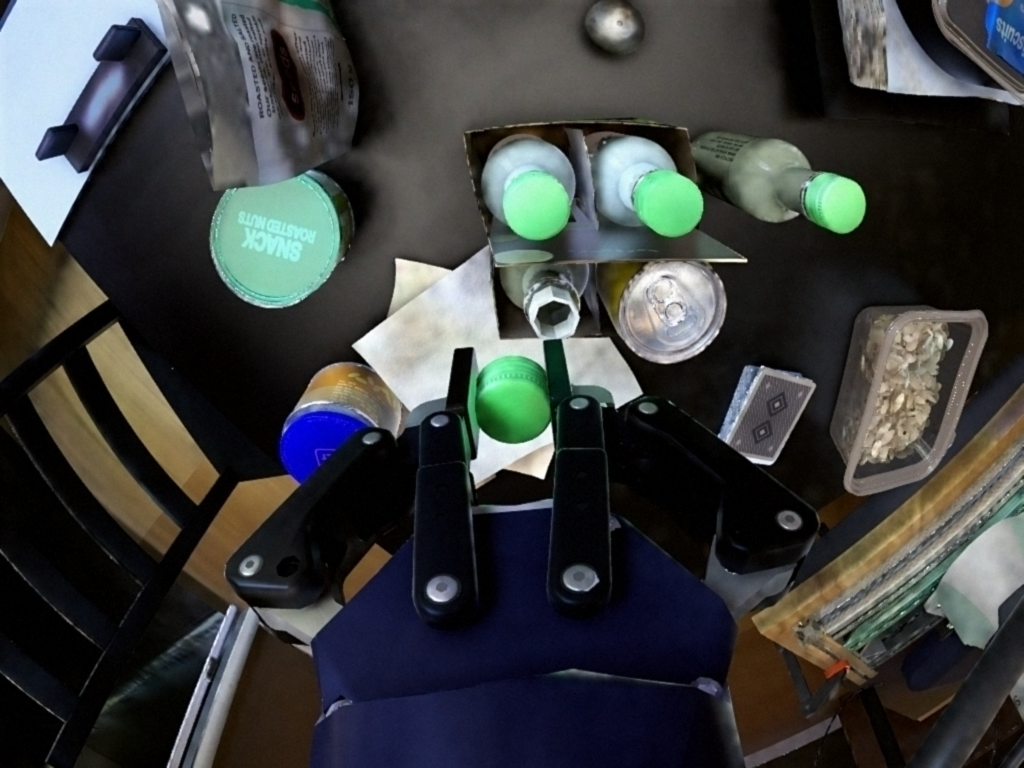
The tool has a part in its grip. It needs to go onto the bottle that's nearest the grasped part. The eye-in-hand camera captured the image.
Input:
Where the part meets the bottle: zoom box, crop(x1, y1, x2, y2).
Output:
crop(400, 260, 640, 500)
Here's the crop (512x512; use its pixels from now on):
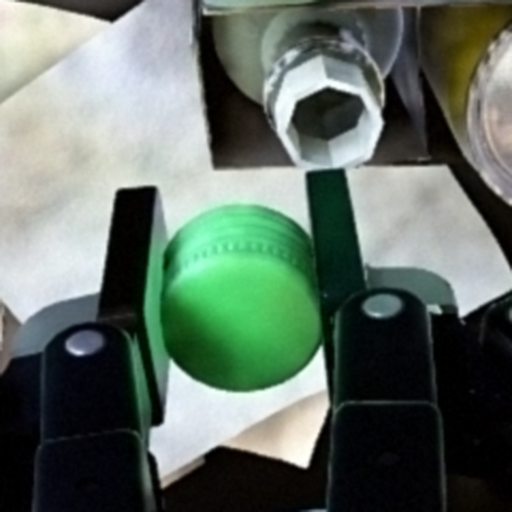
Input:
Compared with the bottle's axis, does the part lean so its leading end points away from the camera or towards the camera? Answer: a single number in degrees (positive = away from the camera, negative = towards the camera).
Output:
-0.4
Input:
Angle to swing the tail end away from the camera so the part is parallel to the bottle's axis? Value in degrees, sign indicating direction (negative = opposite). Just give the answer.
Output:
-0.4
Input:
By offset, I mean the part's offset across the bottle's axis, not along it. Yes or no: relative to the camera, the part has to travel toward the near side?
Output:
Yes
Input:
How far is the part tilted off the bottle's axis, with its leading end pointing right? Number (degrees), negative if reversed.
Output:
-0.1
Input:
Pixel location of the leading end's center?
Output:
(241, 270)
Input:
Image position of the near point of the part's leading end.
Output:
(230, 200)
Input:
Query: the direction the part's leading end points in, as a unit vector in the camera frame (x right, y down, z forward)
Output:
[-0.01, -0.50, 0.87]
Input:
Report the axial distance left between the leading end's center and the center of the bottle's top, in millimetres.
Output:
45
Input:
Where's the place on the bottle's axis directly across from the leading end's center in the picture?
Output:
(354, 235)
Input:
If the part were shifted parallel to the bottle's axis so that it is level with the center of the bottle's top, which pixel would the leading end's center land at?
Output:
(238, 156)
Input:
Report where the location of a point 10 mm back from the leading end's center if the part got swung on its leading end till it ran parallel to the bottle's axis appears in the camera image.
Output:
(241, 303)
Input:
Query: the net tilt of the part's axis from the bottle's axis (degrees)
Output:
0.5
